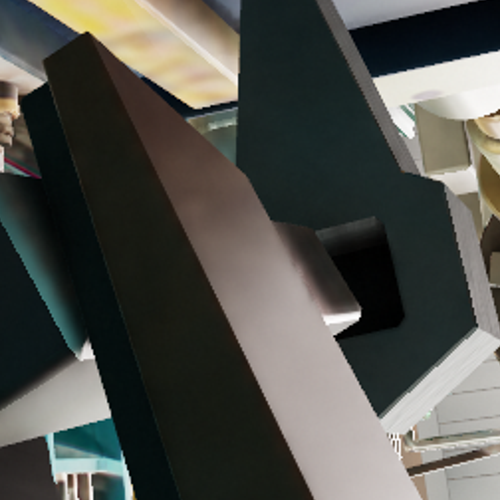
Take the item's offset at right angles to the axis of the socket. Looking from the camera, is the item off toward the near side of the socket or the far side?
Far side
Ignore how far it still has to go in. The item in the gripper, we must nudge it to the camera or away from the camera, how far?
To the camera, 2.9 mm.
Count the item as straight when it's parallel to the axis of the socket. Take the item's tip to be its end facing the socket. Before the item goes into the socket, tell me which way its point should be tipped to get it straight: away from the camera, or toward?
Toward
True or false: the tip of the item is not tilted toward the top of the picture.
False
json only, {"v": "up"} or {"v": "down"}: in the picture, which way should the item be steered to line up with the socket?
{"v": "up"}
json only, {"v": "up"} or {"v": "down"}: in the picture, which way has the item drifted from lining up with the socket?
{"v": "down"}
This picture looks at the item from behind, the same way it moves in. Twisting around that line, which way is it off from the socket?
Counterclockwise.
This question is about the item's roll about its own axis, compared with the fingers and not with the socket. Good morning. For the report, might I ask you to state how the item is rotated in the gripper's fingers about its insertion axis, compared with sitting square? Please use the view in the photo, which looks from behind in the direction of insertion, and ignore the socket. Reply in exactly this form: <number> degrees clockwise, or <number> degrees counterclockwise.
2 degrees counterclockwise
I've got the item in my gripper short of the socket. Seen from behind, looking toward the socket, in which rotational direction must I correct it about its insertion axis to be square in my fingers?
Clockwise
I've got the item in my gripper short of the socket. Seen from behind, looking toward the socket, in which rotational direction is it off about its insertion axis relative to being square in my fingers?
Counter-clockwise
